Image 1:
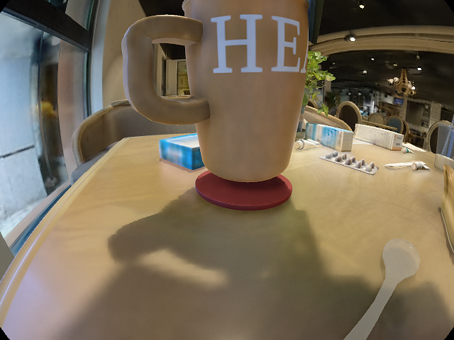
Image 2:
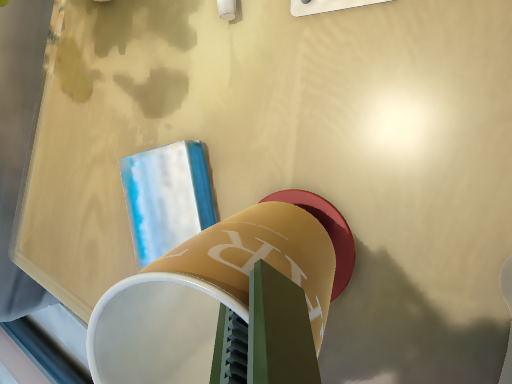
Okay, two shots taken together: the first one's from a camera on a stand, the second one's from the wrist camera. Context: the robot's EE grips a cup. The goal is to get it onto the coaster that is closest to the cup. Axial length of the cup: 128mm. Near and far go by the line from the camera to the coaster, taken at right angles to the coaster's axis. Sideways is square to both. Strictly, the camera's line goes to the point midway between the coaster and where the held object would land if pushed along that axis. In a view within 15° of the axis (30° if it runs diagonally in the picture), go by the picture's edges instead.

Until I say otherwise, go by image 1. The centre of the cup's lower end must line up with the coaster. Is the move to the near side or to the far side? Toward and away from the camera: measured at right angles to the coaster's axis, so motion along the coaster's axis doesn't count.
Near side
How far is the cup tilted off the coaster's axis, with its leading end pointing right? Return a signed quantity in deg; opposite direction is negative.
1.5
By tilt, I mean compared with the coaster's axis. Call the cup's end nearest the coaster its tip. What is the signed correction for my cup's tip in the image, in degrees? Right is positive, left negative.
-1.5°
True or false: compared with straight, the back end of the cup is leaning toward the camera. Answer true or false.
true
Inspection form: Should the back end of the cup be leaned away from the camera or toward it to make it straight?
The back end should be leaned 12.2° away from the camera.
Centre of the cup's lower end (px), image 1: [245, 158]
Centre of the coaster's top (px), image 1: [244, 180]
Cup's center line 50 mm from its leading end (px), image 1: [246, 101]
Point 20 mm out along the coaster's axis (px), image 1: [245, 159]
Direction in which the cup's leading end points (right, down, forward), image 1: [0.02, 0.85, 0.53]
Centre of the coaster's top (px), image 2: [292, 250]
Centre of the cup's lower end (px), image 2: [279, 254]
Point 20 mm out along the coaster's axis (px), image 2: [281, 256]
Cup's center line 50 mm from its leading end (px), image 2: [253, 288]
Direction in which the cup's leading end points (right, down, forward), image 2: [0.34, -0.23, 0.91]
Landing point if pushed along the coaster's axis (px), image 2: [291, 248]
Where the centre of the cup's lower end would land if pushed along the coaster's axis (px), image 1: [244, 179]
